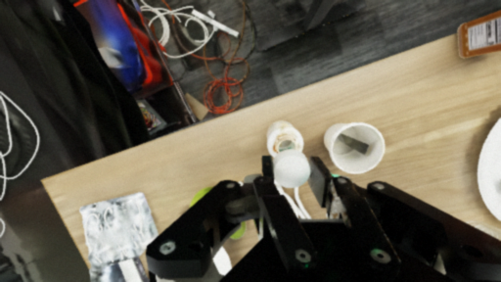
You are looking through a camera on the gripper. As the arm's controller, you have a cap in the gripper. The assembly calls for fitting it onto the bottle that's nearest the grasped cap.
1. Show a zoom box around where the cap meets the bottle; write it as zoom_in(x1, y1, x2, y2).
zoom_in(240, 110, 340, 210)
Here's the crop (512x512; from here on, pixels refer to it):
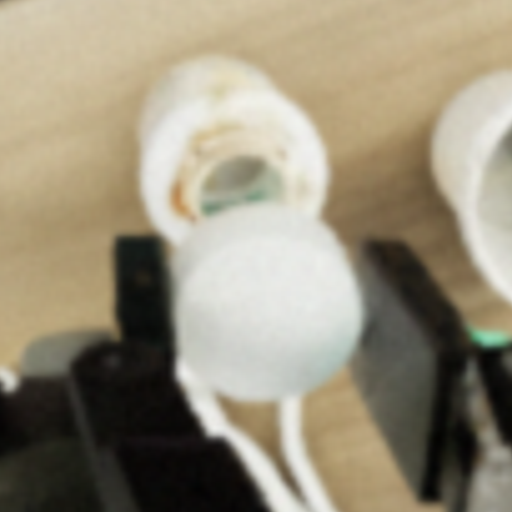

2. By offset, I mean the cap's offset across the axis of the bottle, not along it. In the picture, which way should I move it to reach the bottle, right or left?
right

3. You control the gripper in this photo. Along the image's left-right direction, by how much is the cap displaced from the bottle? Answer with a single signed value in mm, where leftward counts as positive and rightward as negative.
+4.7 mm

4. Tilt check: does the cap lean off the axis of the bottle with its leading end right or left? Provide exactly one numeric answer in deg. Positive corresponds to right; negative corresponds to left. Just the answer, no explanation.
-3

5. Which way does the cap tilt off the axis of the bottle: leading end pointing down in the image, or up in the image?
Up

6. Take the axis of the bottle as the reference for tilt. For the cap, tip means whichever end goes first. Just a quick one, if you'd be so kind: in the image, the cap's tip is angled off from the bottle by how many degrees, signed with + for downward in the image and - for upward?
-11°

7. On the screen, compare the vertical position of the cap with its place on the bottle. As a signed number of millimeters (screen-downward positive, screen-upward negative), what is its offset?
-4.0 mm
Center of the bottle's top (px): [243, 200]
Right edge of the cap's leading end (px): [348, 284]
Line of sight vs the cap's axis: 30 deg
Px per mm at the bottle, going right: 4.8
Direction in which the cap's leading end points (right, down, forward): [0.02, -0.38, 0.93]

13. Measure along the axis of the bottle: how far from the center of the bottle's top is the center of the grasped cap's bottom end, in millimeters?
Hard to tell from nearly end-on: roughly 53 to 78 mm. A look from the side would settle it.
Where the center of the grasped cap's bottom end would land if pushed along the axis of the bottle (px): [221, 181]
